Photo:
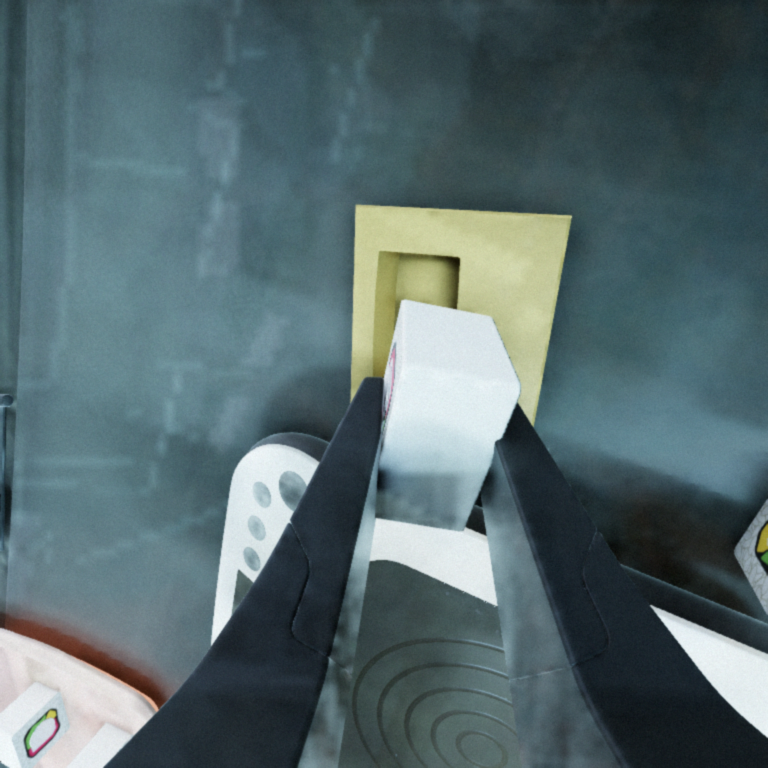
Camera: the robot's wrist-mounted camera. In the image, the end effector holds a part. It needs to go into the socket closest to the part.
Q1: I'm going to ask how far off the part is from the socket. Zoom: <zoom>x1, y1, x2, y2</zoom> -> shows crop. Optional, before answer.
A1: <zoom>250, 170, 600, 520</zoom>
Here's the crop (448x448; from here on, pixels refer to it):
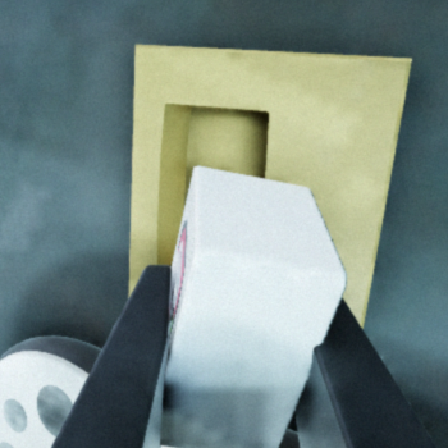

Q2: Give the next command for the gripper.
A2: Tilt the part's back end 17 degrees to the left and 12 degrees toward the top of the picture, pivoting on its leading end. Turn it 10 degrees anticlockwise, as seen from its back end. Move the part 7.2 mm to the left and 8.5 mm toward the top of the picture. Then slide it straight in.

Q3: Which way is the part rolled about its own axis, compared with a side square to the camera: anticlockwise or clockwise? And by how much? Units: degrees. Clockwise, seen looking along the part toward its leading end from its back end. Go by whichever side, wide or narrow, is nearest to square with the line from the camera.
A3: 19 degrees clockwise

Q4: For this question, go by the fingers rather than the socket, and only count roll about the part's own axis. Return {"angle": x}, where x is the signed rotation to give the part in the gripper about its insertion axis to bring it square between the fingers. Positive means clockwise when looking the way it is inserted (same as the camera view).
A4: {"angle": -11}

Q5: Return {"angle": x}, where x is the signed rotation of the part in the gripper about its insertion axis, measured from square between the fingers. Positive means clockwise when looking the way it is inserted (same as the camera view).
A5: {"angle": 11}
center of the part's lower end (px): [227, 262]
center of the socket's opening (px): [208, 201]
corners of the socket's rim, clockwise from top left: [162, 102], [271, 111], [252, 293], [155, 277]
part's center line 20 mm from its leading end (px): [233, 326]
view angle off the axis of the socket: 20 degrees
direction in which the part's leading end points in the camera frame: [0.03, -0.52, 0.85]
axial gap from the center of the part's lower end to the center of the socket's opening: 12.4 mm
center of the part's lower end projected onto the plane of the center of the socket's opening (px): [241, 244]
